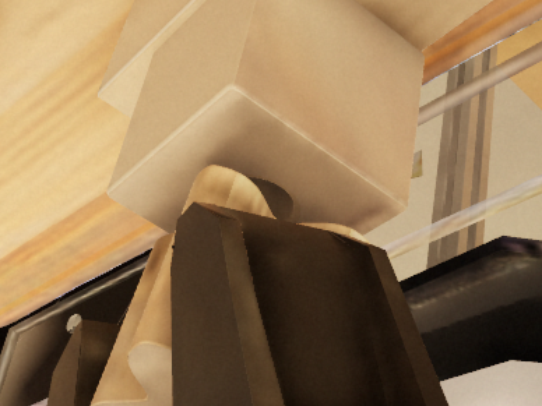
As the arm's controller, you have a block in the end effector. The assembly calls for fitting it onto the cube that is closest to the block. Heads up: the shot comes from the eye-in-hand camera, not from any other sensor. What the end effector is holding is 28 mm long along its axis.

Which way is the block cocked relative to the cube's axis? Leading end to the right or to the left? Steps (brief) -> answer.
Leading end at (257,248)
10 mm back along its center line: (239,306)
If it were straight, that would be at (243,309)
The difference has a component of 4.8 px to the left
At about 7.8 px/mm, that's 4.8 / 7.8 = 0.6 mm
Its rear end leans asin(0.6 / 10) = 3° that way, so its leading end points to the right
So: Right
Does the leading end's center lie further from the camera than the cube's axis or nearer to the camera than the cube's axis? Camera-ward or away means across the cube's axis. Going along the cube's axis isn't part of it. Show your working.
Leading end at (257,248), cube at (250,203)
Gap along the axis ≈ 3.8 mm
Pushed straight on, it lands at (262,227)
Its miss has a component of 20.2 px further from the camera
Scale that way ≈ 4.62 px/mm
Offset = 20.2 / 4.62 = 4.4 mm
So: Further
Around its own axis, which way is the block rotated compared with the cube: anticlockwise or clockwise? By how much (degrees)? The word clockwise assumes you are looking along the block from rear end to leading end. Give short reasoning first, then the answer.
Across its leading end, its midline runs from (175,209) to (337,287)
Matched to the cube, that would run from (185,197) to (324,296)
So it's rolled about 14° anticlockwise
So: 14° anticlockwise
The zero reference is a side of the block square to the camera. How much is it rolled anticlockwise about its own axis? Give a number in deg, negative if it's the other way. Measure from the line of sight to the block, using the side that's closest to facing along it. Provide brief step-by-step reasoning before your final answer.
Across its leading end, its midline runs from (175,209) to (337,287)
Square to the camera, that would run from (170,221) to (344,276)
So it's rolled about 13° clockwise
So: -13
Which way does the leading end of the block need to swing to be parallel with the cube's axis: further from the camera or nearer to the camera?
Nearer
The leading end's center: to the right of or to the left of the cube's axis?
Right
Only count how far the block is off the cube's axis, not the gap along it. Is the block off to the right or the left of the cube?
It's off to the right.
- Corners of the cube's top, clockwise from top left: (100,196), (230,84), (412,211), (266,296)
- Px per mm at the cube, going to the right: 7.6
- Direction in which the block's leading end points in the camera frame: [0.25, -0.76, 0.60]
